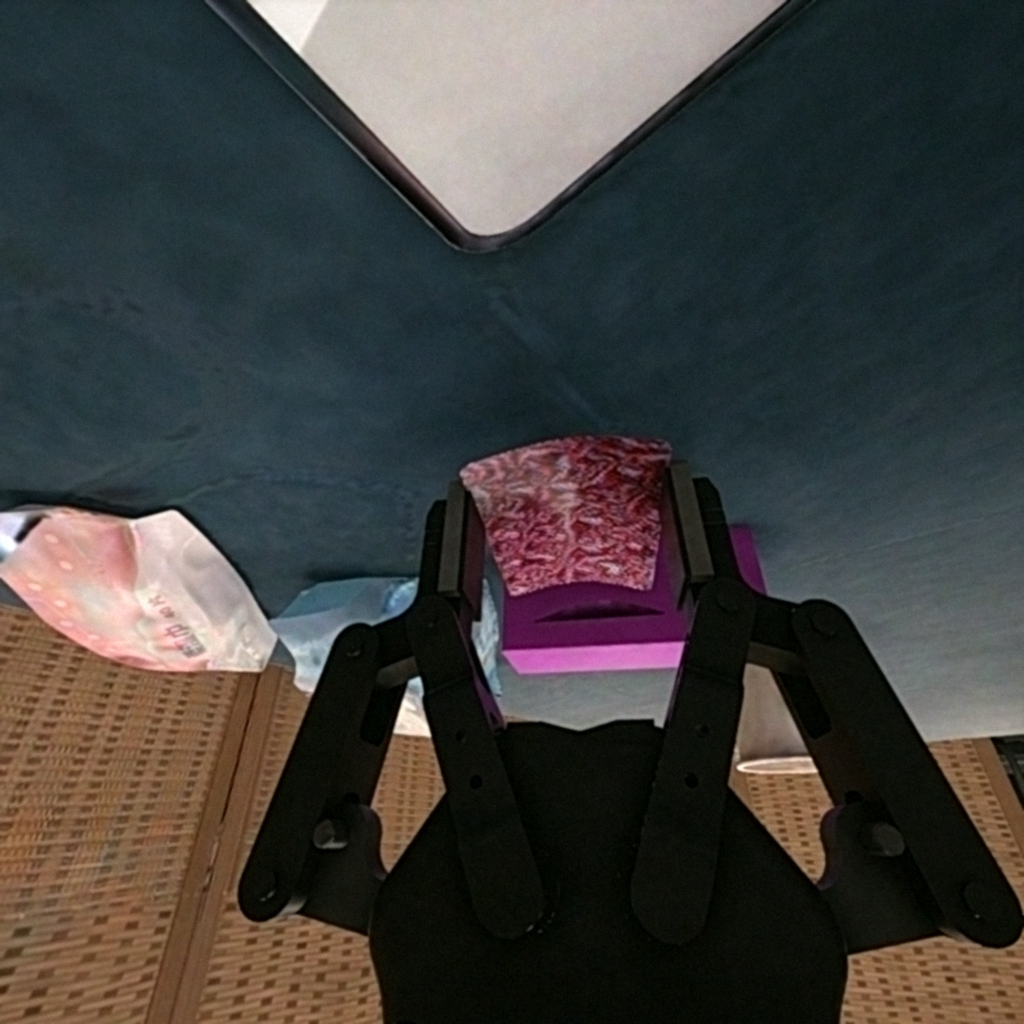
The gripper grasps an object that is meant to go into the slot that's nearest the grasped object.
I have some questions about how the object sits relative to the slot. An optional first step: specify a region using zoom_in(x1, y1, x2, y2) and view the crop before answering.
zoom_in(470, 380, 730, 640)
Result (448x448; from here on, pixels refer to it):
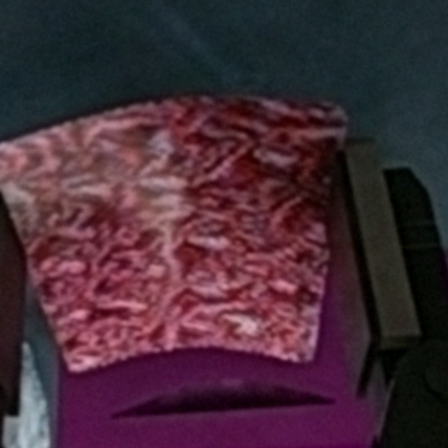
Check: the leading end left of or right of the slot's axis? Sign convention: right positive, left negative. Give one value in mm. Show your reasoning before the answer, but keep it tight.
Leading end at (189,357), slot at (219,395)
Gap along the axis ≈ 30.9 mm
Pushed straight in, it lands at (203,404)
Its miss has a component of 17.9 px left
Scale that way ≈ 3.83 px/mm
Offset = 17.9 / 3.83 = 4.7 mm
Answer: -4.7
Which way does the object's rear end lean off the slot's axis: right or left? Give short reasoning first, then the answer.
Leading end at (189,357)
50 mm back along its center line: (174,245)
If it were straight, that would be at (157,249)
The difference has a component of 17.2 px right
At about 5.35 px/mm, that's 17.2 / 5.35 = 3.2 mm
Its rear end leans asin(3.2 / 50) = 4° that way, so its leading end points left
Answer: right
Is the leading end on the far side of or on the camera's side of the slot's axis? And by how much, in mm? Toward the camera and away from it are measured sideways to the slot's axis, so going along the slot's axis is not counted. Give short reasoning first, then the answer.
Leading end at (189,357), slot at (219,395)
Gap along the axis ≈ 30.9 mm
Pushed straight in, it lands at (203,404)
Its miss has a component of 5.1 px towards the camera
Scale that way ≈ 3.63 px/mm
Offset = 5.1 / 3.63 = 1.4 mm
Answer: 1.4 mm to the camera's side
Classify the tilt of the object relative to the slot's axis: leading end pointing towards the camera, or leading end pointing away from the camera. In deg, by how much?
0°
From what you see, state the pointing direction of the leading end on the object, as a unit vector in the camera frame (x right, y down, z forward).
[0.16, 0.54, 0.82]
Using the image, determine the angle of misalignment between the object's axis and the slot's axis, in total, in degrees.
4
